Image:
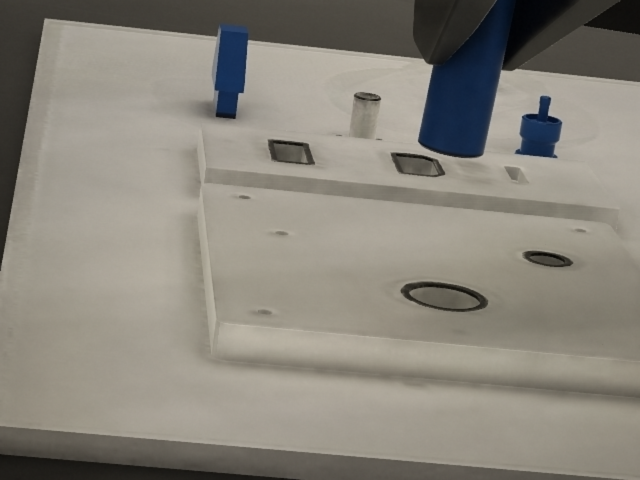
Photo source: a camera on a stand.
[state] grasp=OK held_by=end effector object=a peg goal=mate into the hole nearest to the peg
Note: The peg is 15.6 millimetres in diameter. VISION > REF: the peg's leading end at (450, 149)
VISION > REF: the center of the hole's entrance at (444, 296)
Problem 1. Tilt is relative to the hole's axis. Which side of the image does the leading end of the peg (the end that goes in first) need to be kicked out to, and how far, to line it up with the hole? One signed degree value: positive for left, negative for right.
-3°
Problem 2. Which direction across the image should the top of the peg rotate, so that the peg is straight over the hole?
Left
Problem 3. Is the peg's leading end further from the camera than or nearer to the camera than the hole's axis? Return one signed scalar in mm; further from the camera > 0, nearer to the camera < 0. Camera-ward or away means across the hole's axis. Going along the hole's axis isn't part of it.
4.7
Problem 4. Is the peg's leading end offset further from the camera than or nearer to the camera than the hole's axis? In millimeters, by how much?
Further, 4.7 mm
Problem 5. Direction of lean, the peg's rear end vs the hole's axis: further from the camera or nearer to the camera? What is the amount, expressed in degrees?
Further, 1°
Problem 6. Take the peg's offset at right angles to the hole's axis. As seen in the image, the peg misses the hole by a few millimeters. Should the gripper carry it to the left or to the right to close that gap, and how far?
To the right, 3.8 mm
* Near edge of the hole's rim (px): (443, 307)
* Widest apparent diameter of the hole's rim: 72 px
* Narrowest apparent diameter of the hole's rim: 22 px
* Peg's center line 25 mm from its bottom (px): (471, 44)
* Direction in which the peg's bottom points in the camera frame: [-0.18, 0.95, 0.27]
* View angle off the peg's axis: 77°
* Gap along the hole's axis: 34.2 mm
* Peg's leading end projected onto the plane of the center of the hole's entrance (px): (429, 287)
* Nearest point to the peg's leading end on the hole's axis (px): (466, 156)
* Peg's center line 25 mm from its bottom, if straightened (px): (466, 44)
